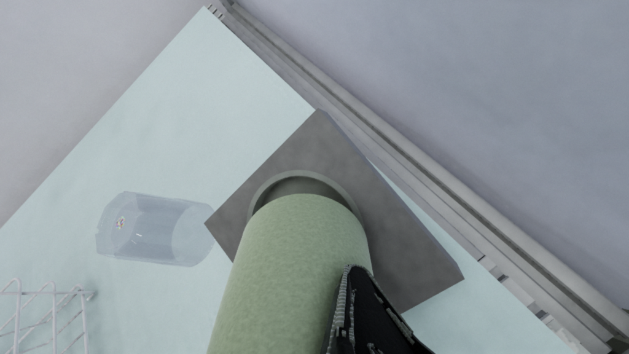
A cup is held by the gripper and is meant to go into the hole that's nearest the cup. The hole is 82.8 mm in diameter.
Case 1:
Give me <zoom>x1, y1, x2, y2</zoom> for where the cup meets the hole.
<zoom>120, 64, 410, 354</zoom>
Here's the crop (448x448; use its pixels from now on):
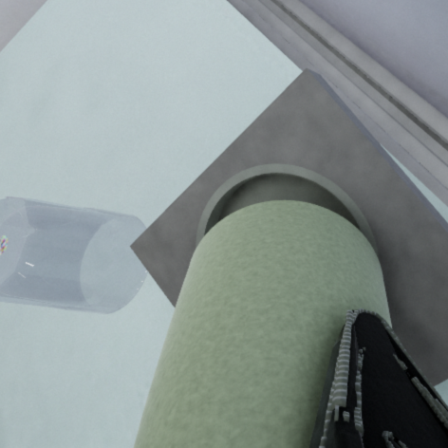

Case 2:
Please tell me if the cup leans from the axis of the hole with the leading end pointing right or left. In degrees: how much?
18.2 deg left

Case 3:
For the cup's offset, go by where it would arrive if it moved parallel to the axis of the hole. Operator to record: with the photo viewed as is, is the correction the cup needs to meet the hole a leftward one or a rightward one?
Leftward

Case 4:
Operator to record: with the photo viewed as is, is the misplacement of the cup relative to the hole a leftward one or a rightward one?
Rightward

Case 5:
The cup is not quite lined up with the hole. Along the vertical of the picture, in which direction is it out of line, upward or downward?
Downward

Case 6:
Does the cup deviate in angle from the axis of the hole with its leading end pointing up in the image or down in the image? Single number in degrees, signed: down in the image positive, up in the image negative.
-9.2

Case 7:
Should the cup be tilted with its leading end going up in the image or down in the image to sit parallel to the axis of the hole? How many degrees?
9.2 deg down

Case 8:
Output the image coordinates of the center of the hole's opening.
(280, 261)

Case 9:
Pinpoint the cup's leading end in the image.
(285, 291)

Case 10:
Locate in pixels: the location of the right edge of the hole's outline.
(369, 272)

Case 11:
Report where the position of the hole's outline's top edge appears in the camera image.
(279, 172)

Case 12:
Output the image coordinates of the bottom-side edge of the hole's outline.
(280, 344)

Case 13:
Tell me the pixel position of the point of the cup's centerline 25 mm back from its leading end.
(282, 332)

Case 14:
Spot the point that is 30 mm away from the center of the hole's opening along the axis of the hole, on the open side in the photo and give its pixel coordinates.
(251, 287)

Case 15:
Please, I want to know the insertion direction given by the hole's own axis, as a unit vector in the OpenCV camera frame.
[0.32, -0.12, 0.94]

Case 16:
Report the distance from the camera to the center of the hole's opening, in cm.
18.0 cm

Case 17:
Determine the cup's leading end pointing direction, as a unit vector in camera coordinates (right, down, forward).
[0.00, -0.28, 0.96]

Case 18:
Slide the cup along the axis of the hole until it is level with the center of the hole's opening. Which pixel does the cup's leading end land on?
(297, 276)

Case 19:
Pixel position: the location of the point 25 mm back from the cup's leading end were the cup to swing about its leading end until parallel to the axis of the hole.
(260, 320)
